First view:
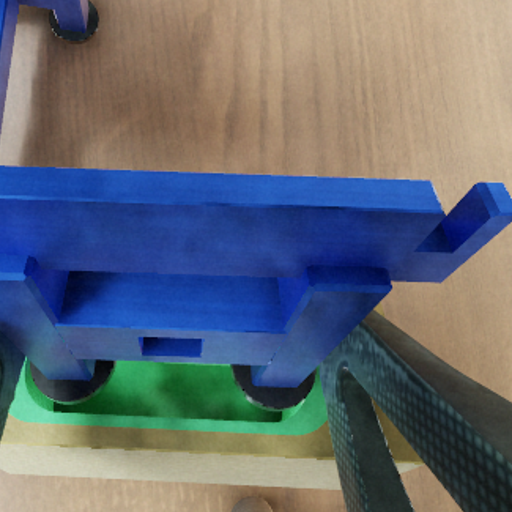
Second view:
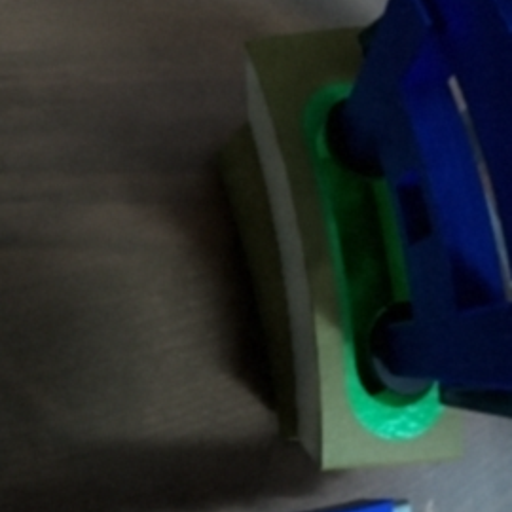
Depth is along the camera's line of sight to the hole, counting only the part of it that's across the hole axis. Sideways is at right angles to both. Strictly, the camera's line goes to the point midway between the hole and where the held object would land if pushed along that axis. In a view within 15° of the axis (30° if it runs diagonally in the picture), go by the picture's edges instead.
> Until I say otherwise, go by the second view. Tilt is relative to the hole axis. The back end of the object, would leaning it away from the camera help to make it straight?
No
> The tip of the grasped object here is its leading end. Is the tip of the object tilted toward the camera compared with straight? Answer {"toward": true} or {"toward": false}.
{"toward": true}
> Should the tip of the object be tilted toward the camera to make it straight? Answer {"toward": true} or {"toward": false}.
{"toward": false}
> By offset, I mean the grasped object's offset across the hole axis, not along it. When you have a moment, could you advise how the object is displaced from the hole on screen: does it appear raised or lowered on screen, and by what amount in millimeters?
Raised, 2 mm
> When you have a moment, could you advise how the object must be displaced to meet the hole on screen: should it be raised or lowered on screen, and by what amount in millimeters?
Lowered, 2 mm
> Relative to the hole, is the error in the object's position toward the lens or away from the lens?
Away from the lens
